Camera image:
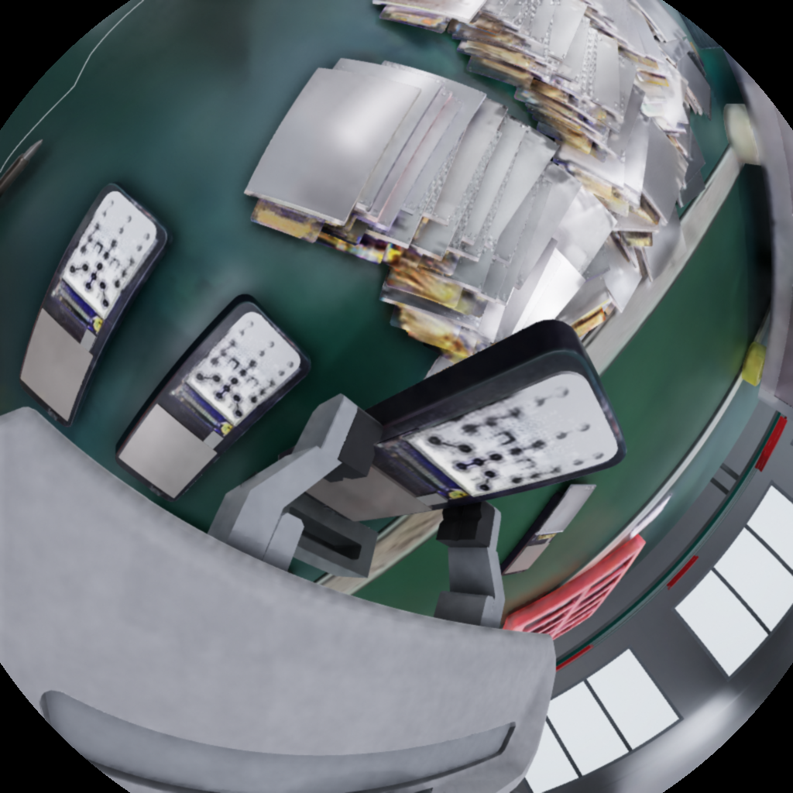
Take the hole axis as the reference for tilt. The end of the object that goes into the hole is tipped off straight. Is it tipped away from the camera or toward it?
away
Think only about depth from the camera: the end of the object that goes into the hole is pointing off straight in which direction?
Away from the camera
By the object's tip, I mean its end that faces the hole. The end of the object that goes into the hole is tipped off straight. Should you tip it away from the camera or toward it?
toward
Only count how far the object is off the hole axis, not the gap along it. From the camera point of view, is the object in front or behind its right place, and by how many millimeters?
In front, 14.5 mm
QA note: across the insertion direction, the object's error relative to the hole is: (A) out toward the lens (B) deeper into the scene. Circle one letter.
A
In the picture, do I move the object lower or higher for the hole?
Move it lower in the picture.
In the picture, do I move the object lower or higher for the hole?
Move it lower in the picture.
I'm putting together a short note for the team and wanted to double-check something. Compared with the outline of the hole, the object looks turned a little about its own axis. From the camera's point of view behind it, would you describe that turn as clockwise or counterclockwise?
Clockwise
